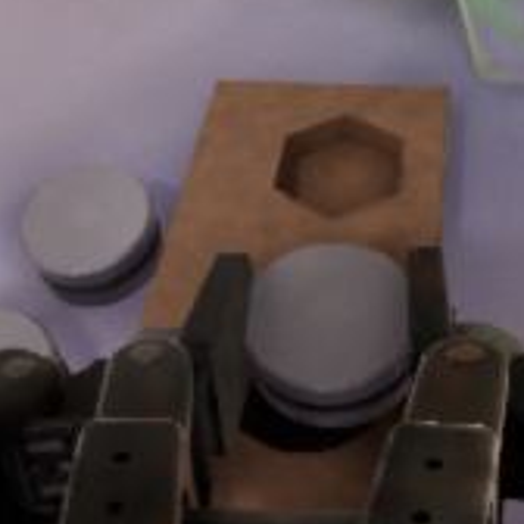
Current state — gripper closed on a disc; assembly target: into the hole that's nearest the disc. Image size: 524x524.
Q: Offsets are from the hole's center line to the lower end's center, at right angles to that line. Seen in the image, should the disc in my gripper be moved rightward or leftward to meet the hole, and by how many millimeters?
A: Leftward, 7 mm
